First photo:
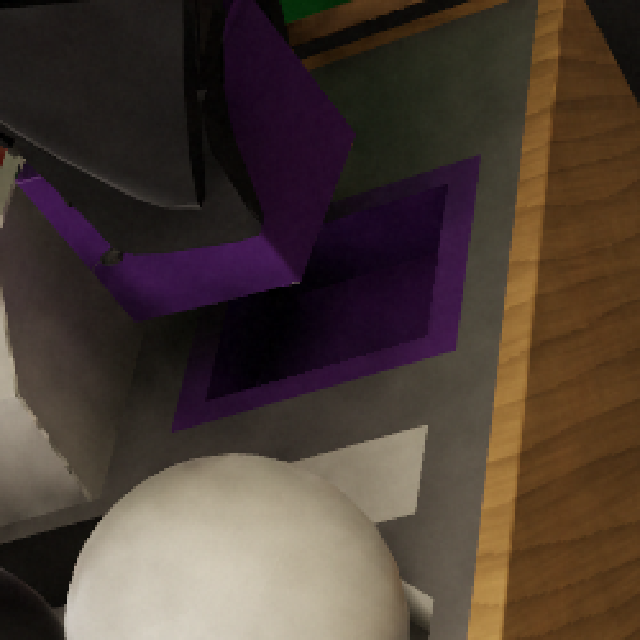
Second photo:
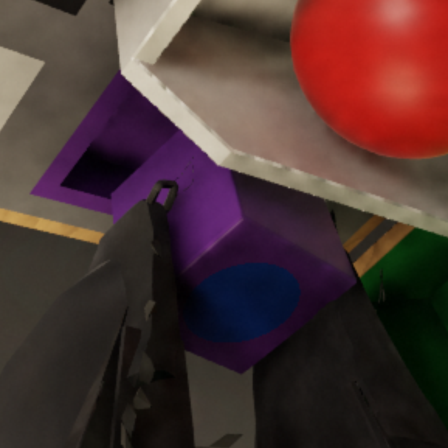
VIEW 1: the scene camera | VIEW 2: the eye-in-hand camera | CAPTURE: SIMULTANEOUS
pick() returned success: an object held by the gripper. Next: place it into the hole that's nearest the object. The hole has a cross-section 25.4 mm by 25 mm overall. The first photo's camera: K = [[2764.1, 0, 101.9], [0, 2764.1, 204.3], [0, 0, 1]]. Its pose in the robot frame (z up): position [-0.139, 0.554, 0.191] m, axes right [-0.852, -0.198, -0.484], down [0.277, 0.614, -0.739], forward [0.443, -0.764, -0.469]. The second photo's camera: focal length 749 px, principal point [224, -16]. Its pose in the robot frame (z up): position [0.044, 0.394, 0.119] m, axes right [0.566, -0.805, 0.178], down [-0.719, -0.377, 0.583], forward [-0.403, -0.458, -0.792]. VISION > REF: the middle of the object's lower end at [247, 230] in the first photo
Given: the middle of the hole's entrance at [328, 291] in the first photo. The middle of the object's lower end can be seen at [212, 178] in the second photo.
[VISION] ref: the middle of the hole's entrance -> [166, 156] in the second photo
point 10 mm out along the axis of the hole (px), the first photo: [285, 220]
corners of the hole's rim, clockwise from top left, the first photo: [243, 247], [450, 183], [424, 340], [203, 402]
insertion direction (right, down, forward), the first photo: [0.48, 0.74, 0.47]
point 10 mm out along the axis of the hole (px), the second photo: [173, 207]
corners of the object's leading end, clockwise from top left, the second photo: [108, 193], [210, 97], [311, 164], [213, 249]
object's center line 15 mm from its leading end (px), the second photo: [231, 259]
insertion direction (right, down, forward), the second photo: [-0.18, -0.58, 0.79]
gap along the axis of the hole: 8.1 mm
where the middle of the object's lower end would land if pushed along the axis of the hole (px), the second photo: [203, 138]
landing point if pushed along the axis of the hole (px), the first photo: [282, 286]
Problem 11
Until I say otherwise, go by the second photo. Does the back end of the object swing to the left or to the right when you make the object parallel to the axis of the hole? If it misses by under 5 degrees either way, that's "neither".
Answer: neither
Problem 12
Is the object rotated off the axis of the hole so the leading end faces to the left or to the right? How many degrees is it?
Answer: left, 1 degree
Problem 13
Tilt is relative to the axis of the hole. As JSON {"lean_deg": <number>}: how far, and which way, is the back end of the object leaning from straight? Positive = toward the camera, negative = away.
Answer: {"lean_deg": 6}
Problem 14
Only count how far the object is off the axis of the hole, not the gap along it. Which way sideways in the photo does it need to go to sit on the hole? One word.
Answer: left
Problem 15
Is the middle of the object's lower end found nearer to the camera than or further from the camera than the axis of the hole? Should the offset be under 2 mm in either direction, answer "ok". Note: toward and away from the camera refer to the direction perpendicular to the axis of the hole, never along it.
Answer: nearer
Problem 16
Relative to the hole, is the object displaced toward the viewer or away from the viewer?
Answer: Toward the viewer
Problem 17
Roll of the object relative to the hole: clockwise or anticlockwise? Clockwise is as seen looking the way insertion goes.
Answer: clockwise
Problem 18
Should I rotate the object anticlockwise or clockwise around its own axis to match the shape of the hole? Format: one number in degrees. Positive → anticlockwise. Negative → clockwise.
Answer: 11
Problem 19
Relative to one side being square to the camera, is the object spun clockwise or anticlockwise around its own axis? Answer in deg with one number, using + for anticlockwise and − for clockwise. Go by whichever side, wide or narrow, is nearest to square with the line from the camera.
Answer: 36
